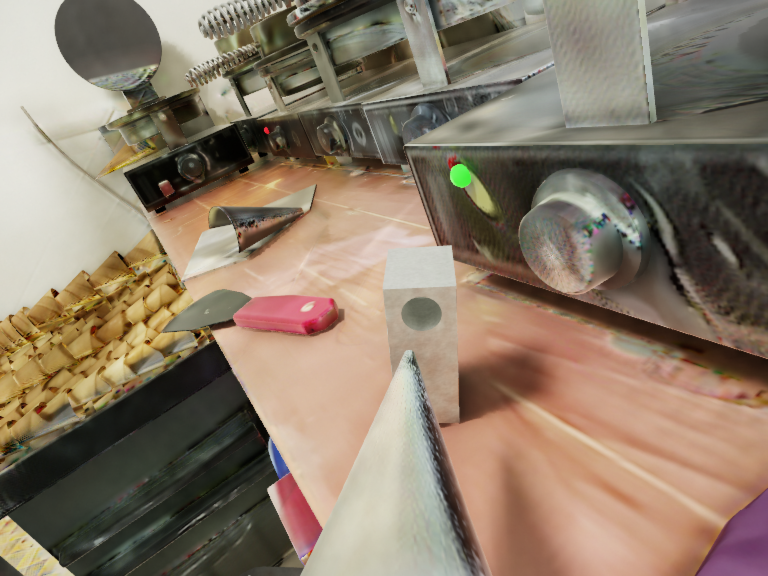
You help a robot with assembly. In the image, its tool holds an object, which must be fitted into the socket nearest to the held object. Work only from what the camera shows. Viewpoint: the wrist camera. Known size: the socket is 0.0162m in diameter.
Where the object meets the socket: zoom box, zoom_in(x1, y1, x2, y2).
zoom_in(310, 220, 560, 470)
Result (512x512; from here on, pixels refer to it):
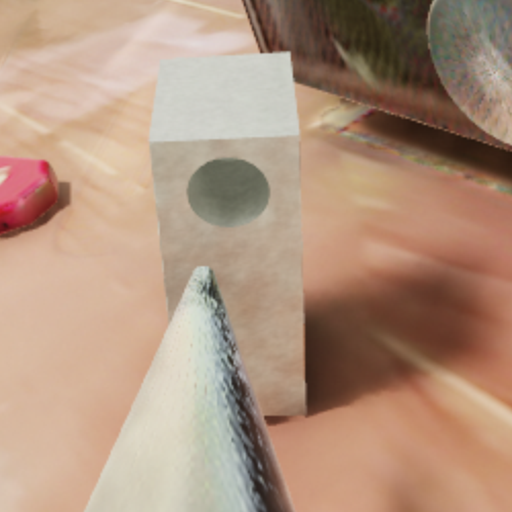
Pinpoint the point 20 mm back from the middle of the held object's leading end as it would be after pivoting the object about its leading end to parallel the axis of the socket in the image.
(201, 342)
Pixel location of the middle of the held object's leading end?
(204, 268)
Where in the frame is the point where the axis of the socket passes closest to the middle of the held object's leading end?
(228, 250)
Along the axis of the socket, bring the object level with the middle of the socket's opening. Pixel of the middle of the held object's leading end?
(206, 210)
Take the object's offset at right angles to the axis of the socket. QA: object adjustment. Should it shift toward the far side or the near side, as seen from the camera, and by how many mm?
Near side, 4.3 mm
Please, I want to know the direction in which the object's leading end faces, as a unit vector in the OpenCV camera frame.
[0.07, -0.48, 0.88]
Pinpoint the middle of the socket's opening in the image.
(228, 193)
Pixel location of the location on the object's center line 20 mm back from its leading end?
(200, 340)
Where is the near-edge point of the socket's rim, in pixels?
(229, 157)
